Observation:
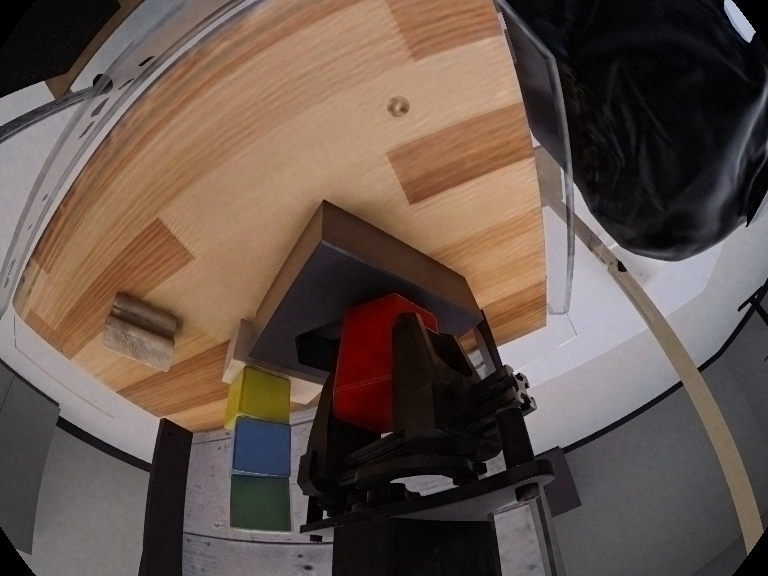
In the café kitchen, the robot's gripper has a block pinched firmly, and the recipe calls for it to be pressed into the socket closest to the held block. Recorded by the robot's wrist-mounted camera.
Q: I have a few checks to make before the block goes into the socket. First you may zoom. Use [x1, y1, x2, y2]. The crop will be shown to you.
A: [240, 180, 550, 490]
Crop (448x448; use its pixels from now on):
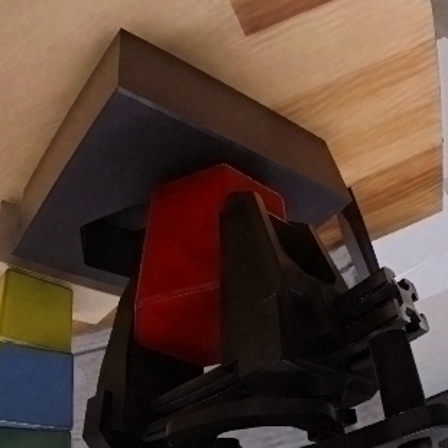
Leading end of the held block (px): (214, 217)
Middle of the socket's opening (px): (138, 245)
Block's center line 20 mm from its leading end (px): (214, 269)
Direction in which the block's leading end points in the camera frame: [0.01, -0.61, 0.79]
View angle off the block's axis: 46°
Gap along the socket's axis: 7 mm
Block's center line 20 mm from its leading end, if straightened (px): (224, 272)
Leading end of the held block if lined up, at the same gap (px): (139, 262)
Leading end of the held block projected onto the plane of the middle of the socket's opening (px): (211, 200)
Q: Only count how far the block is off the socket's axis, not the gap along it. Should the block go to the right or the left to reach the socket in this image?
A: The left
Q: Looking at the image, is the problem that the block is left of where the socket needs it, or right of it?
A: It's right of it.
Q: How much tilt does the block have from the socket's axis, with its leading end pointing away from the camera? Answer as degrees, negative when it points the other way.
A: 5
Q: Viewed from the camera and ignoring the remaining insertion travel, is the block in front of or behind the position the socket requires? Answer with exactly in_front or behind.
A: in_front
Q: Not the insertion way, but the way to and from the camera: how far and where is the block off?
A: 20 mm too close to the camera
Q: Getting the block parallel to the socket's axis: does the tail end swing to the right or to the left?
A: Right
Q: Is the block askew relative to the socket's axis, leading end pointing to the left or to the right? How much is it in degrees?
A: Right, 8°
